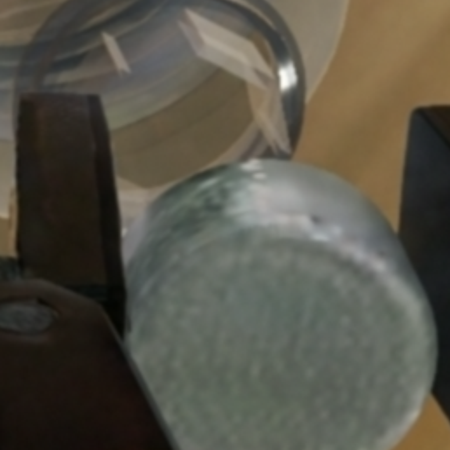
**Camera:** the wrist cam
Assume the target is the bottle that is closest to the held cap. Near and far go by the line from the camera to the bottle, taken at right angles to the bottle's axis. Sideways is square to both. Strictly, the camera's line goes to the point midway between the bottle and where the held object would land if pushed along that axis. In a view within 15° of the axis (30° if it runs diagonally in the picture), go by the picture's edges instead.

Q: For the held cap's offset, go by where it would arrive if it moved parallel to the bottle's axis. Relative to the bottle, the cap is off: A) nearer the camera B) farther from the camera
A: B
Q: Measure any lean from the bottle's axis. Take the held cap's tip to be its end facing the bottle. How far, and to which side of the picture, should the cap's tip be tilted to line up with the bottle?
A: 6° to the left
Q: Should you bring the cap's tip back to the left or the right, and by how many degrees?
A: The left, 6°
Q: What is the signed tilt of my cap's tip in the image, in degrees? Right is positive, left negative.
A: 6°
